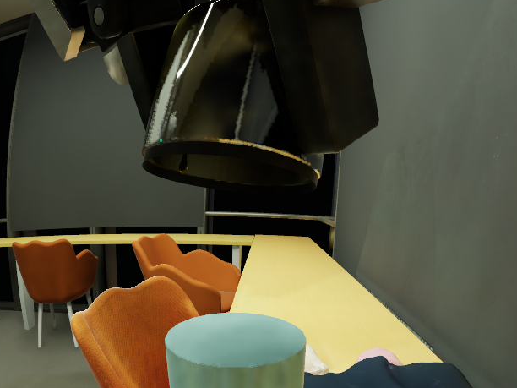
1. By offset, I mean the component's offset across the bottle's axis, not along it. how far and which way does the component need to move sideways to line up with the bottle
2.3 mm right
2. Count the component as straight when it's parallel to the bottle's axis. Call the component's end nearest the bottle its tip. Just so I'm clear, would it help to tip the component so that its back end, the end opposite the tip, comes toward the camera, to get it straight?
Yes
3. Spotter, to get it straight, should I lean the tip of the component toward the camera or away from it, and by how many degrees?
Away from the camera, 7°
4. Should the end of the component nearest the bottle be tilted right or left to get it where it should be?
right
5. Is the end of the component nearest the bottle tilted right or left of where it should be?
left
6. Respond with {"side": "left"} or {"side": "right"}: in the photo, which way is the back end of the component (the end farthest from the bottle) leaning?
{"side": "right"}
